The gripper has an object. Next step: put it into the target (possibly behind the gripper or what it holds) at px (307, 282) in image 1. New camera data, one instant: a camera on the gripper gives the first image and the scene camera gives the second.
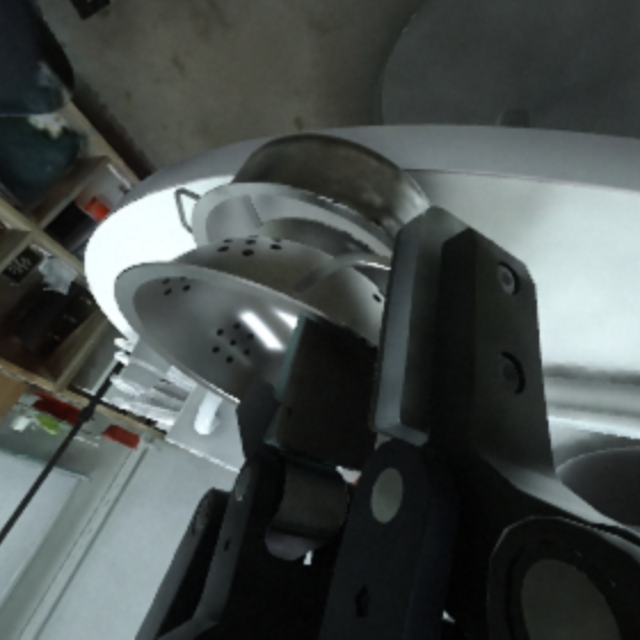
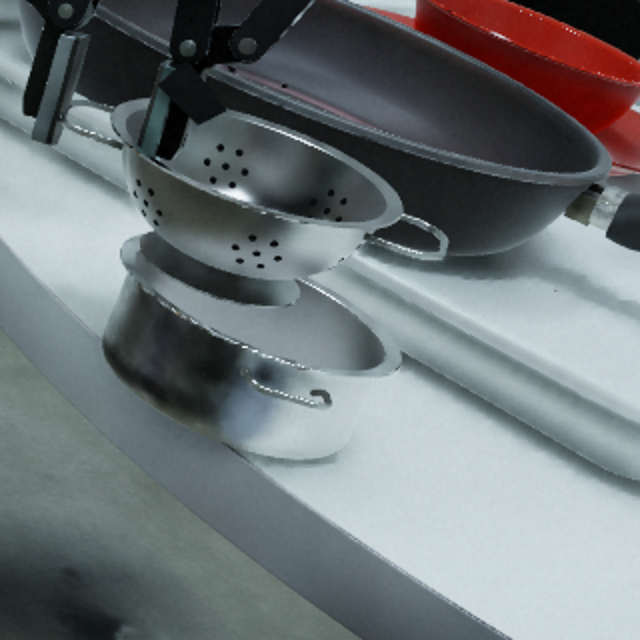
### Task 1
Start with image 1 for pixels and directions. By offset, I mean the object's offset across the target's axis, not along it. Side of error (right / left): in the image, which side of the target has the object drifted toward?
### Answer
Right
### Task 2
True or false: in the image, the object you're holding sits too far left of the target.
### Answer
False
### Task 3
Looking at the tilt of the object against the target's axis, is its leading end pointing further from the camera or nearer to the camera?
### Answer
further
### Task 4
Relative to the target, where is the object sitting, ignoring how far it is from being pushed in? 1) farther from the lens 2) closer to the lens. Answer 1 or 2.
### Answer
2
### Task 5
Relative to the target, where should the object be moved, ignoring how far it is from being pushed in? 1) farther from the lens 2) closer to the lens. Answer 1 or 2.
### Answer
1
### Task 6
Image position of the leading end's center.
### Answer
[322, 277]
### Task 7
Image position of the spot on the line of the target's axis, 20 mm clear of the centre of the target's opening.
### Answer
[286, 325]
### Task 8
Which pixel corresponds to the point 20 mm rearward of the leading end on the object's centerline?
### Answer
[299, 324]
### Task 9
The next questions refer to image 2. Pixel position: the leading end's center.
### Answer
[218, 269]
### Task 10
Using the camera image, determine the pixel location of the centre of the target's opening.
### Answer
[261, 301]
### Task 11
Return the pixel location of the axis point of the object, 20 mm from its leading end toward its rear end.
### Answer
[237, 215]
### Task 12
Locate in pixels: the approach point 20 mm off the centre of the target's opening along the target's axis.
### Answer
[283, 248]
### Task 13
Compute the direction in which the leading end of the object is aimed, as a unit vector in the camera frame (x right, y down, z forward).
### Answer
[-0.28, 0.90, 0.35]
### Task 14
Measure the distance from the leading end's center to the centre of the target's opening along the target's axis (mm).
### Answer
4.8 mm
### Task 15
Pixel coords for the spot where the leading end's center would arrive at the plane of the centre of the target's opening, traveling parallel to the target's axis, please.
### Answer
[213, 281]
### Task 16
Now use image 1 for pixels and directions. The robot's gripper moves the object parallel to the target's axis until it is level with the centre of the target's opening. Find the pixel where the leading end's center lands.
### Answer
[327, 267]
